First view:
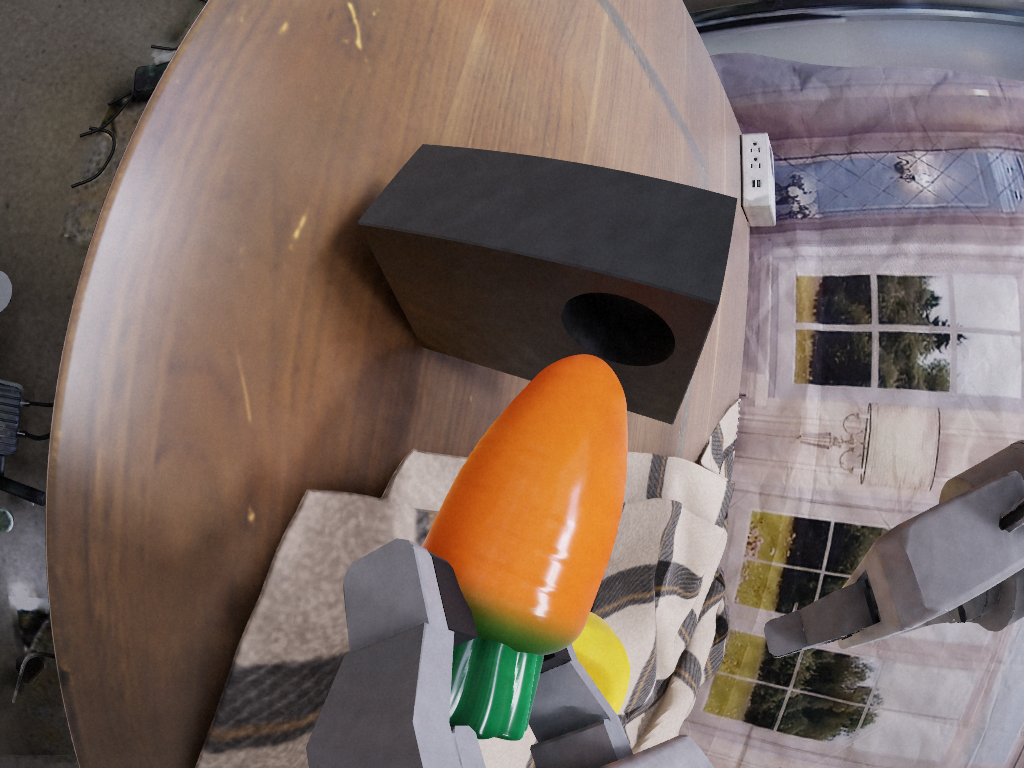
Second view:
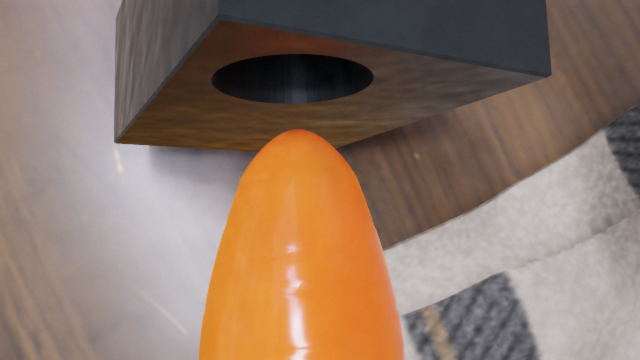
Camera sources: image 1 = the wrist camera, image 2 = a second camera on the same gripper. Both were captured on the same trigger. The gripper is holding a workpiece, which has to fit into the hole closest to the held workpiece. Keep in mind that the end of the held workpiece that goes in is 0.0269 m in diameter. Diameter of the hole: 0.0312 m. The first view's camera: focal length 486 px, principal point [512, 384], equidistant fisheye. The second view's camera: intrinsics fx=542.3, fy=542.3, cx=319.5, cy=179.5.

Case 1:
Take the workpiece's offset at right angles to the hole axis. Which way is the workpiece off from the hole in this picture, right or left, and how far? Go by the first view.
Left, 3.1 mm
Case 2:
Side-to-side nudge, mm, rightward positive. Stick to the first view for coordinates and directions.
3.1 mm
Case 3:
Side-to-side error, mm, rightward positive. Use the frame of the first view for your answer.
-3.1 mm
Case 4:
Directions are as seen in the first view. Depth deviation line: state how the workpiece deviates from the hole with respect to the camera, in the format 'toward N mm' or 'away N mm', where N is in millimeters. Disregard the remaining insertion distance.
away 3.0 mm
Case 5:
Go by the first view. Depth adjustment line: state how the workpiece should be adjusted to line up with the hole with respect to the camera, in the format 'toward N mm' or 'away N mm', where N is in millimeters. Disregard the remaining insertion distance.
toward 3.0 mm
